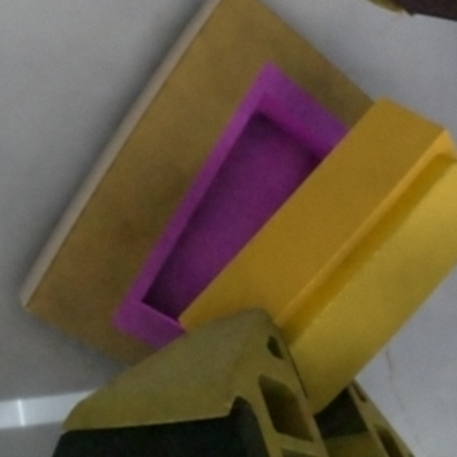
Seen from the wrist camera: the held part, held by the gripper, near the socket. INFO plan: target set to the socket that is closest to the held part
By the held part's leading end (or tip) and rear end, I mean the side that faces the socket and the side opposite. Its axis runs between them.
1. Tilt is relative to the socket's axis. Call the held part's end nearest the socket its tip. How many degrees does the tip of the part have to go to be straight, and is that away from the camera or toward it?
10°, away from the camera
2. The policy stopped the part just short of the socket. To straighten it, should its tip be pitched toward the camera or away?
Its tip should be pitched away from the camera.
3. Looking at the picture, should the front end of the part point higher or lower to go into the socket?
lower
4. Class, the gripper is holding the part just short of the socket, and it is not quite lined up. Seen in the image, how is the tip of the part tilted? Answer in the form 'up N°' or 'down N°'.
up 23°
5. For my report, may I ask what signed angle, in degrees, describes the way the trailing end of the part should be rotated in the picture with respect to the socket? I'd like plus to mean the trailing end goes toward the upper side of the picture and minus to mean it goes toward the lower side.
+23°
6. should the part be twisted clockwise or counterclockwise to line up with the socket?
counterclockwise
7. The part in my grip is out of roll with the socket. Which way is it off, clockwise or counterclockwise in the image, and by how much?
Clockwise, by 4°.
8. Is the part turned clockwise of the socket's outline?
Yes.
